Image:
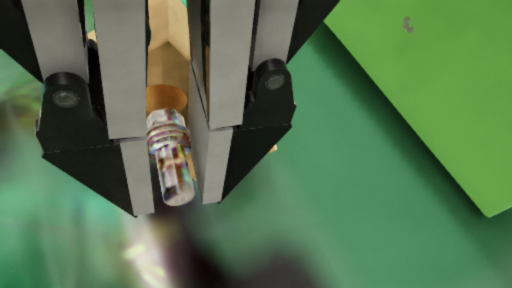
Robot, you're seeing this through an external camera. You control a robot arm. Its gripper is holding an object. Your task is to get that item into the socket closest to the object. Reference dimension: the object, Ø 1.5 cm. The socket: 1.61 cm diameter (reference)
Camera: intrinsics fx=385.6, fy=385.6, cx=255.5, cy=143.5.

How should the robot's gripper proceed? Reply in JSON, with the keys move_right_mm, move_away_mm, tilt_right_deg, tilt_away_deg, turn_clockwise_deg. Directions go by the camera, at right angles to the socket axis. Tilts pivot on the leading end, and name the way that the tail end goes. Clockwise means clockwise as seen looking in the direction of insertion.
{"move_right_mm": -0.2, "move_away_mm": -5.2, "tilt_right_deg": -9, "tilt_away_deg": -2, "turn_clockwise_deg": 0}
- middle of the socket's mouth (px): [162, 100]
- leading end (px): [163, 118]
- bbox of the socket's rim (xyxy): [137, 84, 187, 115]
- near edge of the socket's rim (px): [162, 84]
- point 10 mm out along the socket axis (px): [162, 124]
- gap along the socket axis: 3.5 mm
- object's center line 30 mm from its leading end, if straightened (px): [163, 197]
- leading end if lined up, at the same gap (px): [162, 108]
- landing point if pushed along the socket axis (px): [163, 110]
